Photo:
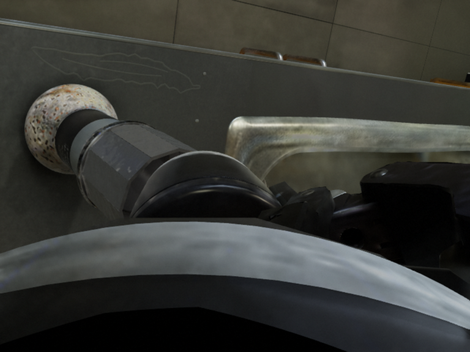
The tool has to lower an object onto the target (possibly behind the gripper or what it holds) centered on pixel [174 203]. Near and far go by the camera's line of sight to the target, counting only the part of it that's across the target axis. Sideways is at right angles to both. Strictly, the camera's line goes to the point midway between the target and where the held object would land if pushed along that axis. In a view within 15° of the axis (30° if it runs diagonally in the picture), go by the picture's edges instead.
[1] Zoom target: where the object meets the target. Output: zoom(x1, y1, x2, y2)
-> zoom(70, 50, 290, 270)
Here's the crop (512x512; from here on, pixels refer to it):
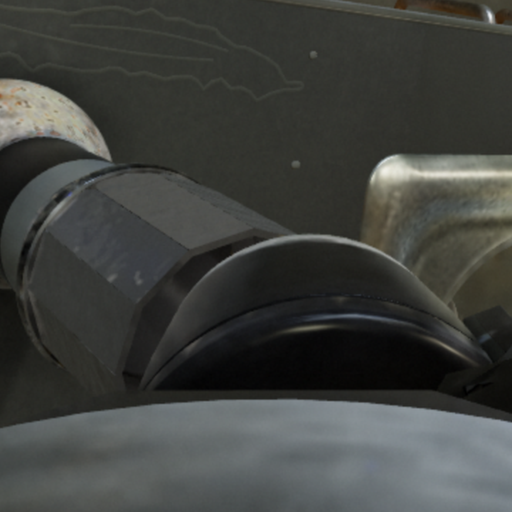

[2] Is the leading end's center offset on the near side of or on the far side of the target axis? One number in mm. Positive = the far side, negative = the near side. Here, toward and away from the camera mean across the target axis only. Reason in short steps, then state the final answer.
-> Leading end at (308, 370), target at (242, 357)
Gap along the axis ≈ 16.2 mm
Pushed straight on, it lands at (263, 338)
Its miss has a component of 5.6 px to the far side
Scale that way ≈ 4.35 px/mm
Offset = 5.6 / 4.35 = 1.3 mm
=> 1.3

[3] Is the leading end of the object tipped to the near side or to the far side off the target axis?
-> Far side

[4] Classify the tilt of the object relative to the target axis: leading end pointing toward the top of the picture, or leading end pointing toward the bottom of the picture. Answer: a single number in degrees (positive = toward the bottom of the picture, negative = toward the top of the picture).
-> -18

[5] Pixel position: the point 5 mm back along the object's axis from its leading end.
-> (310, 382)
